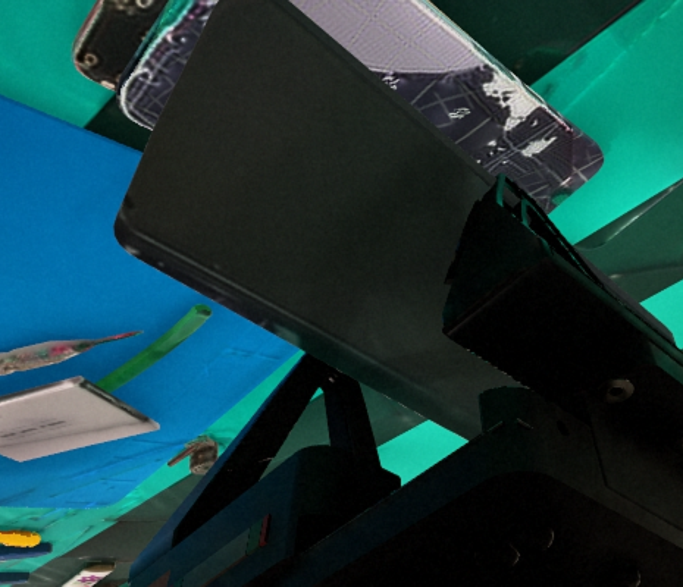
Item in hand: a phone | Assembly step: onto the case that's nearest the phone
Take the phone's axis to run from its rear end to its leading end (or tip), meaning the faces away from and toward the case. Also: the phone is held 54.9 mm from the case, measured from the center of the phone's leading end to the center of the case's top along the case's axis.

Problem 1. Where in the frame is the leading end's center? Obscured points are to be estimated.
[422, 282]

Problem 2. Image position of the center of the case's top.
[405, 141]

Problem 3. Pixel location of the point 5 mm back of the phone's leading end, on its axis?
[422, 294]

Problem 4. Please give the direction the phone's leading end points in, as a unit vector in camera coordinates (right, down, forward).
[0.00, -0.67, 0.75]

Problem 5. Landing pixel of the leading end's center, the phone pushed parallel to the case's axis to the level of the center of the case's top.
[386, 145]

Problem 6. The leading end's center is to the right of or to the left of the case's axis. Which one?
left

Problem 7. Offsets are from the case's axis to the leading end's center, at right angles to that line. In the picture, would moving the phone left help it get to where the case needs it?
No

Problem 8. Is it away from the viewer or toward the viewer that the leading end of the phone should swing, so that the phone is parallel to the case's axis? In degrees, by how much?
16.4° toward

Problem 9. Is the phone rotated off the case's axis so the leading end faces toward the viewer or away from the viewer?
away

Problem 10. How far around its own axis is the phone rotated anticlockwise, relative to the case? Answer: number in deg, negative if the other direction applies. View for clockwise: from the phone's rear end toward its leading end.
1.2

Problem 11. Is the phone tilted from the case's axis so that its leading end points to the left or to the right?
right

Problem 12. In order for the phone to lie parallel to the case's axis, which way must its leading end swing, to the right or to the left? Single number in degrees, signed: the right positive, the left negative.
-10.5

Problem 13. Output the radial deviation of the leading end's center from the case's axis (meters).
0.0064
